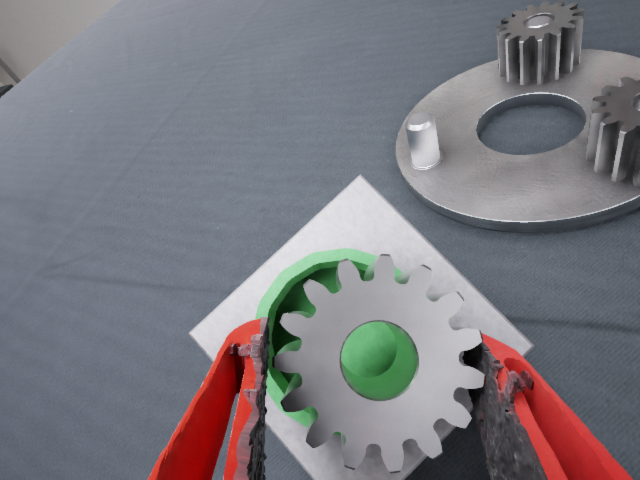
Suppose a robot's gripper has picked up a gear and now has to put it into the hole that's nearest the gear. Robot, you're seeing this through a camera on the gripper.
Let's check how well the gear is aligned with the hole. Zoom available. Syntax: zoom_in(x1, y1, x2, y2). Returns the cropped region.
zoom_in(160, 110, 530, 480)
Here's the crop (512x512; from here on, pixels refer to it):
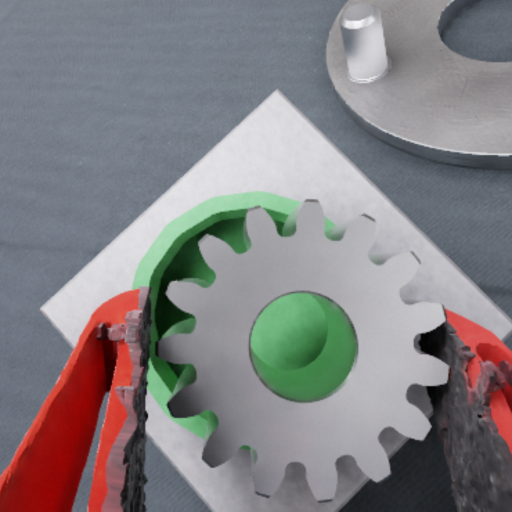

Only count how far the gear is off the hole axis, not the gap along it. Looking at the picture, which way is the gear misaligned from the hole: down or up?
Down

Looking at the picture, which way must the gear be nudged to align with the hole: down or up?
Up

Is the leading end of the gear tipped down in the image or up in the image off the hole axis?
Up

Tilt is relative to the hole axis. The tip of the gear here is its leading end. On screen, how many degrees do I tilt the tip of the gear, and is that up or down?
2°, down
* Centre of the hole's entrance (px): [252, 316]
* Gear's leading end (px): [287, 328]
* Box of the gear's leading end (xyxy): [174, 214, 401, 447]
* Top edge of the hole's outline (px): [251, 207]
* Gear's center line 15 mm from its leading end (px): [295, 337]
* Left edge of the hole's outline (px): [142, 316]
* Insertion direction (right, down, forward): [0.04, 0.17, 0.98]
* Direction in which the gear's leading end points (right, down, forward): [0.02, 0.15, 0.99]
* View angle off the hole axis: 3°

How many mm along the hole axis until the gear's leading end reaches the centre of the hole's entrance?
Hard to tell when looking along the axis: about 0 to 11 mm. A look from the side would help.
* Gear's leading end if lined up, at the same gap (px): [252, 318]
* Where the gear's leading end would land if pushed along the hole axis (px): [284, 325]
